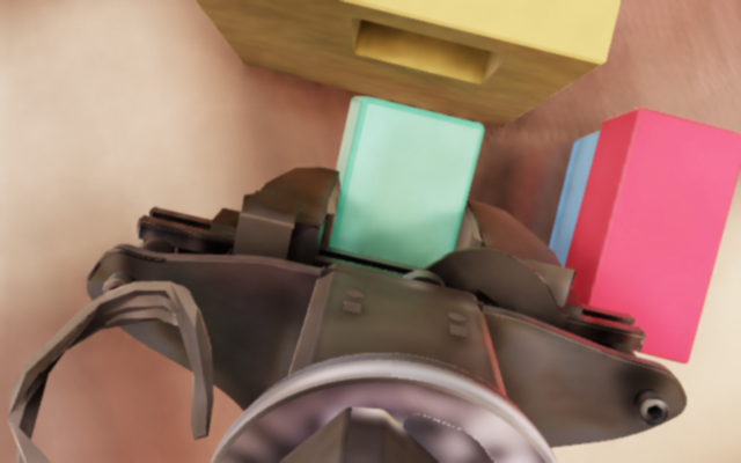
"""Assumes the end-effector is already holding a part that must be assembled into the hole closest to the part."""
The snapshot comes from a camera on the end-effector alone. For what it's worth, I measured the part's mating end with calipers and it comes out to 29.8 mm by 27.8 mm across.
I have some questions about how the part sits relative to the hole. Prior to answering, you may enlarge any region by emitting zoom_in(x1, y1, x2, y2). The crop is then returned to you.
zoom_in(230, 0, 600, 370)
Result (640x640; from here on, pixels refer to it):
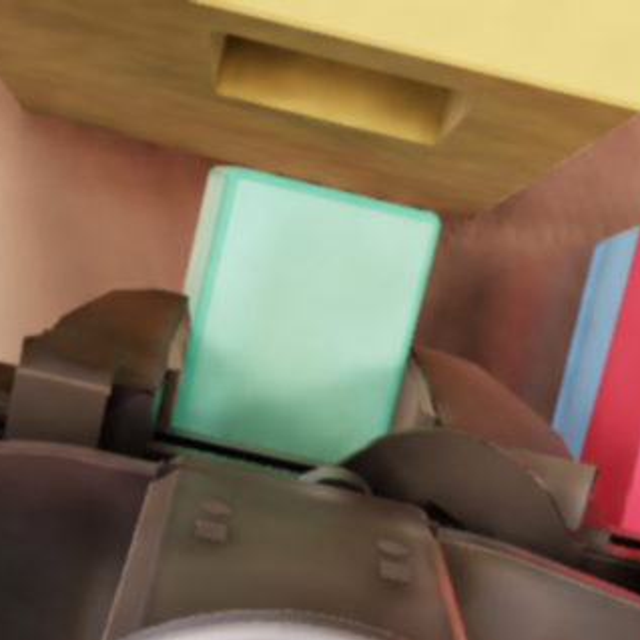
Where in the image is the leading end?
(320, 187)
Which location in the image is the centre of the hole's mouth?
(334, 94)
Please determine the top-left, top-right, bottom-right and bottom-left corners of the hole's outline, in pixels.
(209, 29), (483, 96), (436, 147), (212, 92)
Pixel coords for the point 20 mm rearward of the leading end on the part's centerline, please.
(287, 323)
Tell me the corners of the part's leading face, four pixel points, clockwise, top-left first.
(210, 162), (230, 164), (445, 215), (395, 206)
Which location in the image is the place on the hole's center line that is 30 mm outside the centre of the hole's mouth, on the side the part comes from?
(281, 313)
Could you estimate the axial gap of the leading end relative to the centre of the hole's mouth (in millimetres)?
10.5
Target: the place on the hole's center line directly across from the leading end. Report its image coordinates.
(316, 170)
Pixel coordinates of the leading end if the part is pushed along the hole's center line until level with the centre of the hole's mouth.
(337, 115)
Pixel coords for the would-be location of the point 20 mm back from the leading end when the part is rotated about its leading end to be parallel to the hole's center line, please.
(287, 323)
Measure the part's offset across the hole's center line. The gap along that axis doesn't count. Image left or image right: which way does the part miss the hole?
Image right
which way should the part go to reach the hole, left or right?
left
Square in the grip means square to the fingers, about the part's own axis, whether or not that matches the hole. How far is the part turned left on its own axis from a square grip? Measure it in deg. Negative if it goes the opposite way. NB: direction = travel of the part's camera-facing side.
-8
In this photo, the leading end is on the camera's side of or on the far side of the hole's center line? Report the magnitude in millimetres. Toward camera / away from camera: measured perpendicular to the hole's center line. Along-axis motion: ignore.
11.4 mm to the far side
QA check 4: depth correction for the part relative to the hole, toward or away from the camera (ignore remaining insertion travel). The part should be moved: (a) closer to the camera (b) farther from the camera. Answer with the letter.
a
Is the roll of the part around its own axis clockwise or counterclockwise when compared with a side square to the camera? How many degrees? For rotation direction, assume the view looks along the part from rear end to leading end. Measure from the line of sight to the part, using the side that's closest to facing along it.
11° clockwise
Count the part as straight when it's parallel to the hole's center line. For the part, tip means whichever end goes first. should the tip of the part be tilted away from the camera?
yes
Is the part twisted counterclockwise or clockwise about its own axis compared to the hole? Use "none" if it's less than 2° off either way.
clockwise
